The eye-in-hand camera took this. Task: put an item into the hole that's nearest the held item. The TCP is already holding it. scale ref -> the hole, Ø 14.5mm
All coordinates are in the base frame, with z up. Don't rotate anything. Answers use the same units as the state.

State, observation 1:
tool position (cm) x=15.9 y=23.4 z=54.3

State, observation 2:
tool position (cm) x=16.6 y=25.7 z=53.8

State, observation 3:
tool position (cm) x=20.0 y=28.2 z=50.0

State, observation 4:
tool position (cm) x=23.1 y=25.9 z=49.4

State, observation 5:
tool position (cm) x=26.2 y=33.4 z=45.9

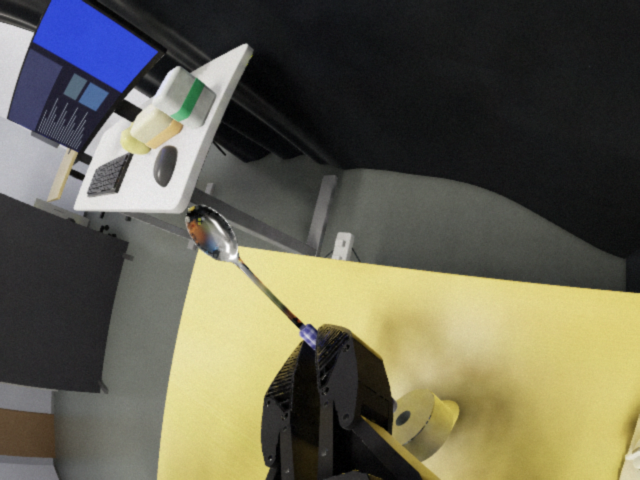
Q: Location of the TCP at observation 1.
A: x=15.9 y=23.4 z=54.3

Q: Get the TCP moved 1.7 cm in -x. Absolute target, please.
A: x=24.5 y=33.4 z=45.9
